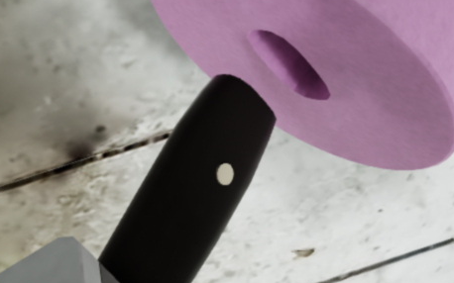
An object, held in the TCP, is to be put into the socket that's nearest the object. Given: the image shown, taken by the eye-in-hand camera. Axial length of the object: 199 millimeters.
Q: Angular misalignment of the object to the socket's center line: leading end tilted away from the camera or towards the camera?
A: away
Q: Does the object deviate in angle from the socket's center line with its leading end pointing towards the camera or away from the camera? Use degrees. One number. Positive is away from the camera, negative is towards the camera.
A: +10
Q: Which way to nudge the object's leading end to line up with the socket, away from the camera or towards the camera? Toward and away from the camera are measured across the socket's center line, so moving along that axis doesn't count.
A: towards
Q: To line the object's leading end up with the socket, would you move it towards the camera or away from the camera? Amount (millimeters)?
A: 1.8 mm towards
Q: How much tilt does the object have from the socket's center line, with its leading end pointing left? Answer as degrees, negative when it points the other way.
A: +2
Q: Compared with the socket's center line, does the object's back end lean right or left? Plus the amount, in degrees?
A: 2° right
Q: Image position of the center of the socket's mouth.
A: (288, 66)
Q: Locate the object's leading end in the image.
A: (250, 95)
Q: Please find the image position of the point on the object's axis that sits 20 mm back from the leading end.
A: (200, 174)
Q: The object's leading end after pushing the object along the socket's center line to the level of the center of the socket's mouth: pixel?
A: (274, 61)
